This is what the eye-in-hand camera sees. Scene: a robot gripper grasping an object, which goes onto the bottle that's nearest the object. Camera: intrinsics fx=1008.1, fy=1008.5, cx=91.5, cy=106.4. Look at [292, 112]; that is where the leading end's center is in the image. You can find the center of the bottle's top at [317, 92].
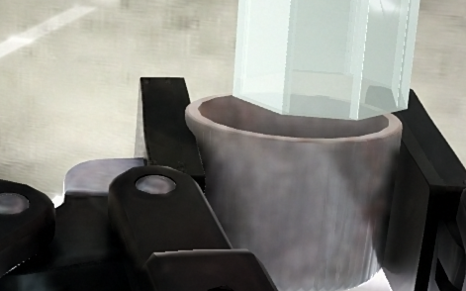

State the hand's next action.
Tilt the object's rear end 4° away from the viewer, pivoting on its leading end. Move the object 3.4 mm to the right and 2.4 mm away from the viewer. Then guide it straight on.

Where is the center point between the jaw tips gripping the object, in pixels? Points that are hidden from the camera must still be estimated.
[266, 137]

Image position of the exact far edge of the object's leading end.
[295, 90]

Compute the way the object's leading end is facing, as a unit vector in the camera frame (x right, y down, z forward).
[0.04, -0.97, -0.24]

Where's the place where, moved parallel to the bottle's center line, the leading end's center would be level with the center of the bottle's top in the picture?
[293, 94]
